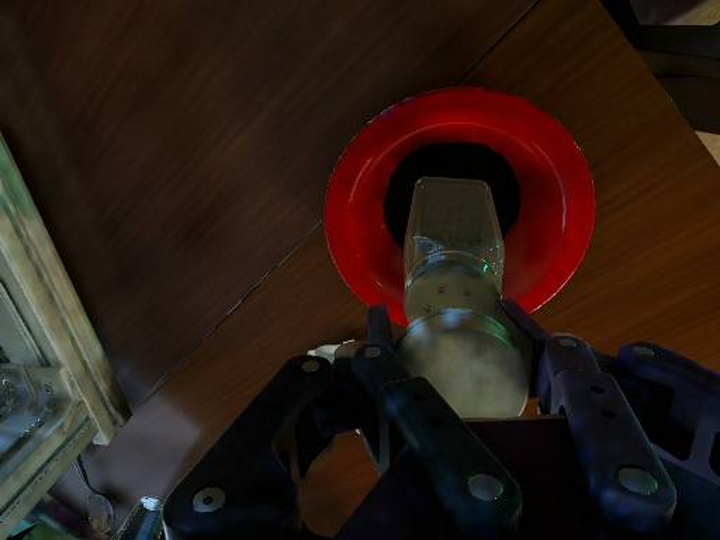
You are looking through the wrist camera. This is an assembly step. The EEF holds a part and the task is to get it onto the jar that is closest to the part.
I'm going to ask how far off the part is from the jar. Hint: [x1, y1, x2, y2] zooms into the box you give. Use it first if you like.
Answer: [350, 180, 630, 460]
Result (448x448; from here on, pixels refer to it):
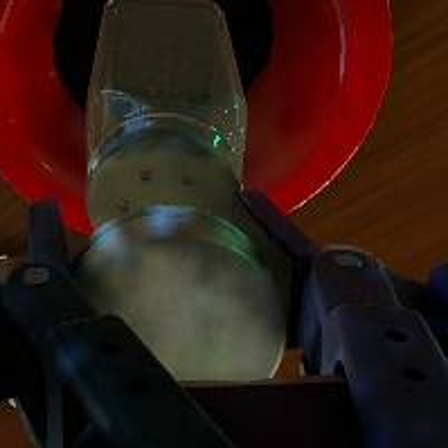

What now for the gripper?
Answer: Swing the part's back end 10 deg left and 9 deg farther from the camera, pivoting on its leading end. Then slide it straight on.

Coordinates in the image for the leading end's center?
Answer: x=168, y=303

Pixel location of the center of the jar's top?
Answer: x=163, y=208

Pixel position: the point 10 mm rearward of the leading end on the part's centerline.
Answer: x=179, y=330

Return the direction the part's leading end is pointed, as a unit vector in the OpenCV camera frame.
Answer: [0.00, -0.32, 0.95]

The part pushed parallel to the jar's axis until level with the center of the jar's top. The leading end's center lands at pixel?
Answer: x=162, y=209
